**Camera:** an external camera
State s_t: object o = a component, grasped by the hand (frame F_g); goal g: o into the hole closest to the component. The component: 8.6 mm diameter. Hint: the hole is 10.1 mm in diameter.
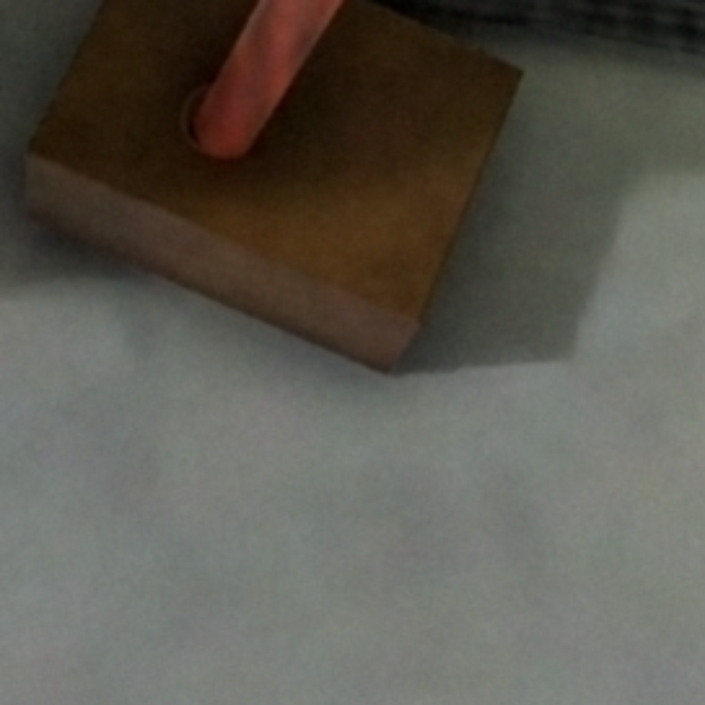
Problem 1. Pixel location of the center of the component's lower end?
(222, 131)
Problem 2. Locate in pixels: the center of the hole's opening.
(220, 119)
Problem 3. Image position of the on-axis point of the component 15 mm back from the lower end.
(252, 82)
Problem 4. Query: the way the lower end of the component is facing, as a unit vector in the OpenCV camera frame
[-0.35, 0.36, 0.86]
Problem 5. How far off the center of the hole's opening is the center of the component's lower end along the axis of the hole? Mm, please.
1.8 mm
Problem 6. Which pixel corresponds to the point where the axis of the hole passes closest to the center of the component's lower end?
(221, 114)
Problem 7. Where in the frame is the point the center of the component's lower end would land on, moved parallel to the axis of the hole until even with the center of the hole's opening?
(221, 136)
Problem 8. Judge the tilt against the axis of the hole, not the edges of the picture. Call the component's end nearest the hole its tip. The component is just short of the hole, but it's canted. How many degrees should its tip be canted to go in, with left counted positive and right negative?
-9°
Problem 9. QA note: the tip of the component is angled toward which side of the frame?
Left
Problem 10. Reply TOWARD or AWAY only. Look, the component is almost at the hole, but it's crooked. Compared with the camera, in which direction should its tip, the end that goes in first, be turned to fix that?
AWAY
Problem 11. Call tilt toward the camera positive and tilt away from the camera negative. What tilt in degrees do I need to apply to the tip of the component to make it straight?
-6°
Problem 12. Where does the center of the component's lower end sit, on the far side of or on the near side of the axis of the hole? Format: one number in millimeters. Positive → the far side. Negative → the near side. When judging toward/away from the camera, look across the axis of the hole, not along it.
-2.5
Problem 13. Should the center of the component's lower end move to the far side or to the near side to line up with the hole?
far side
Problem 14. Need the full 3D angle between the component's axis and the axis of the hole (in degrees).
11
